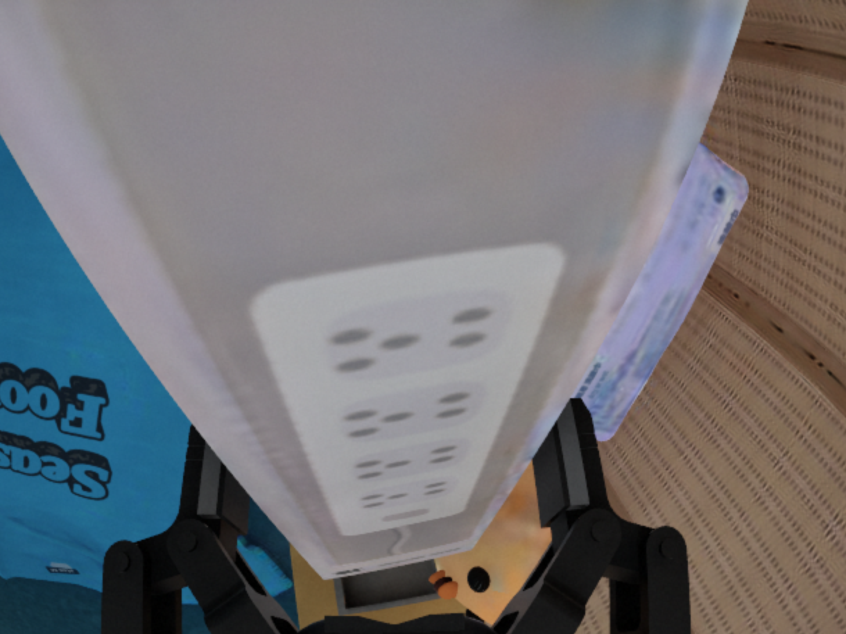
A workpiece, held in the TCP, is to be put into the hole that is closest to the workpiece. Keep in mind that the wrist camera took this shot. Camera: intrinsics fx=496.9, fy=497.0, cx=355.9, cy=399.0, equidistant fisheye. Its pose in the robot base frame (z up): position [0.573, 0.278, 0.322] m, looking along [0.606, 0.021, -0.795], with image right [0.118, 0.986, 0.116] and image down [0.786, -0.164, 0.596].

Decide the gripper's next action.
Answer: Move the workpiece 0.9 mm to the left and 2.7 mm toward the bottom of the picture. Then guide it straight in.
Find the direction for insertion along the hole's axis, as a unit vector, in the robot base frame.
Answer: [0.91, 0.00, -0.41]
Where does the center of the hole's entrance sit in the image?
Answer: (386, 564)
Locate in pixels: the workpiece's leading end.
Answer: (386, 509)
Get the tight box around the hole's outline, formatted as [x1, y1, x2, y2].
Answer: [334, 520, 439, 608]
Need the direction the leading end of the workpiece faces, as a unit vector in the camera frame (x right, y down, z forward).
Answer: [0.07, 0.49, 0.87]
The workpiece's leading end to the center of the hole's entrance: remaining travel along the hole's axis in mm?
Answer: Unclear from nearly end-on: probably 129 to 173 mm. A look from the side would help.
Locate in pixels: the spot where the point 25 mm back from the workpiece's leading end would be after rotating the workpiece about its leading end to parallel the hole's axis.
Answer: (386, 495)
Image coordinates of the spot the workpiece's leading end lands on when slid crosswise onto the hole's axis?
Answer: (385, 513)
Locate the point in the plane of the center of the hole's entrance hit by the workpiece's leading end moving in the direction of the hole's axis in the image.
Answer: (387, 561)
